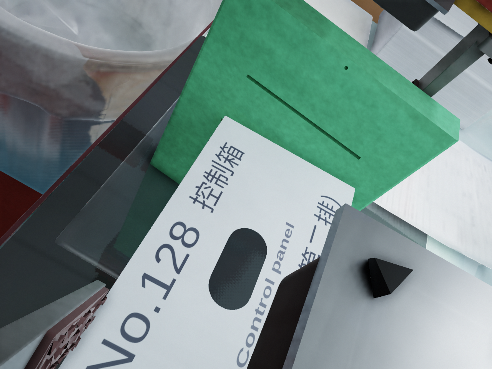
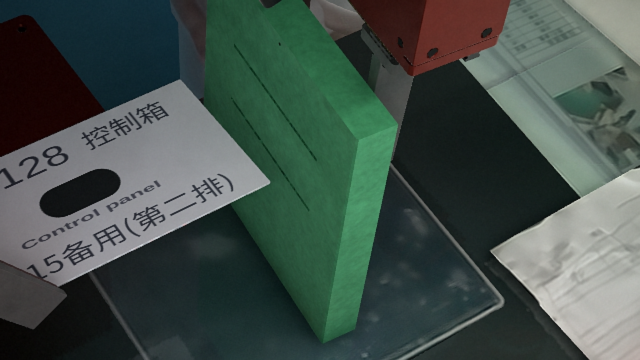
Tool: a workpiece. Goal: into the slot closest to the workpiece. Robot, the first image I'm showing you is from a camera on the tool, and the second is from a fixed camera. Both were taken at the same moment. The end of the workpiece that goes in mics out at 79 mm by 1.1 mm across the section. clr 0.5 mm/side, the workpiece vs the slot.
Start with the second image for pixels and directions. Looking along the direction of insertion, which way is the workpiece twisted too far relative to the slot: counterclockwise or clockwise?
counterclockwise

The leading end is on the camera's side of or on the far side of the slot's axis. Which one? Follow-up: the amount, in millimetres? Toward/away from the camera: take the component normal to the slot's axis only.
0.0 mm

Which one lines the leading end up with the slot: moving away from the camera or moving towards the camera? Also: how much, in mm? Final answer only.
0.0 mm

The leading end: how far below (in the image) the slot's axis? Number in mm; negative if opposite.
4.2

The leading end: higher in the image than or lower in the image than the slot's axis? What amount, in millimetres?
Lower, 4.2 mm

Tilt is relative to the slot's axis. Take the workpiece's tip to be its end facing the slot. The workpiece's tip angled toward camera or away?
away

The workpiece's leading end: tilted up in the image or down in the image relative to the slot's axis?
Up

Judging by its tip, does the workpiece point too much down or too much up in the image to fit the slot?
up
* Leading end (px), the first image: x=290, y=152
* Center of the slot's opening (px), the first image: x=304, y=117
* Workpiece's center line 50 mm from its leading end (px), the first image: x=260, y=223
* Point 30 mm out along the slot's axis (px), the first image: x=286, y=148
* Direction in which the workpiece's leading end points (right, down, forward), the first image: [0.35, -0.68, 0.64]
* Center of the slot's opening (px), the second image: x=274, y=100
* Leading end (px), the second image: x=224, y=129
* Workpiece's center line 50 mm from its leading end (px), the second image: x=129, y=172
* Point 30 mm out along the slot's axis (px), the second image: x=217, y=122
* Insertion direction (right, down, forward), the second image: [0.86, -0.35, 0.37]
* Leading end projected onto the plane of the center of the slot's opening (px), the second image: x=277, y=109
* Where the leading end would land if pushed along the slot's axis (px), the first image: x=306, y=123
